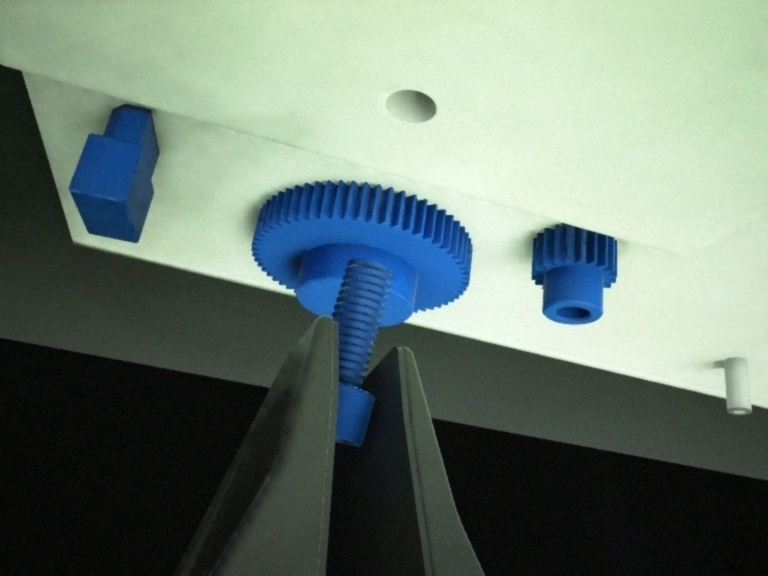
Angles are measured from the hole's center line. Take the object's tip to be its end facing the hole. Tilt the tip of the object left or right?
Left

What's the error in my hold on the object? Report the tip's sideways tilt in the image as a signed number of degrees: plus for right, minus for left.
7°

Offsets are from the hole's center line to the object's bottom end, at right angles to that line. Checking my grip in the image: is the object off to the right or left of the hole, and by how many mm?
Left, 2.4 mm

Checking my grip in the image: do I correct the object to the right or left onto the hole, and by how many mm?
Right, 2.4 mm

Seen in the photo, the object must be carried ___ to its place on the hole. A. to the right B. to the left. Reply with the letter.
A

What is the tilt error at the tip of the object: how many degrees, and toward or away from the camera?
8° toward the camera

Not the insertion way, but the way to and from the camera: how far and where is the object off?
2.8 mm too far from the camera

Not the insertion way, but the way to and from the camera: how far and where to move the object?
2.8 mm closer to the camera
